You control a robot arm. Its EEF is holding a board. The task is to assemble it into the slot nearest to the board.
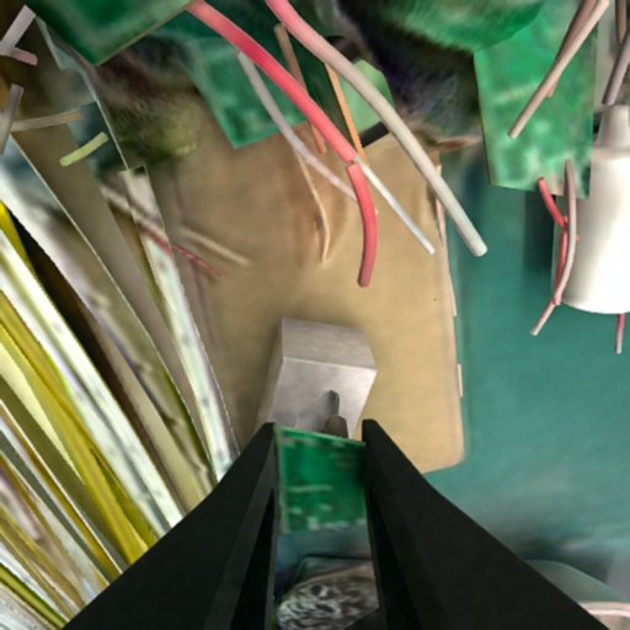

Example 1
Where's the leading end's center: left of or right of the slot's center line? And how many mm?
right, 1 mm

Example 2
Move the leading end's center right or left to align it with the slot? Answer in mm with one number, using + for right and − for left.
-1

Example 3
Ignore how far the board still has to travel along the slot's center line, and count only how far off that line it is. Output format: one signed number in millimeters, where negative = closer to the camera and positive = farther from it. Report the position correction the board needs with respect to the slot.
5

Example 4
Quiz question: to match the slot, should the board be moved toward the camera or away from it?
Away from it

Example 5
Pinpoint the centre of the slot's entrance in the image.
[314, 429]

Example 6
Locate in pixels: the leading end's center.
[319, 452]

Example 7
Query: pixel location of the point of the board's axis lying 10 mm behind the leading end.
[323, 484]

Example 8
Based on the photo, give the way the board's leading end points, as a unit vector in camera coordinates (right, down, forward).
[-0.08, -0.50, 0.86]

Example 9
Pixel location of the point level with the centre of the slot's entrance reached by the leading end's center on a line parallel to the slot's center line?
[314, 416]

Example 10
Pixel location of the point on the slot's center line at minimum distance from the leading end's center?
[318, 466]

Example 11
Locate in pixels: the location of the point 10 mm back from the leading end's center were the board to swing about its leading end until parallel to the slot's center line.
[323, 484]
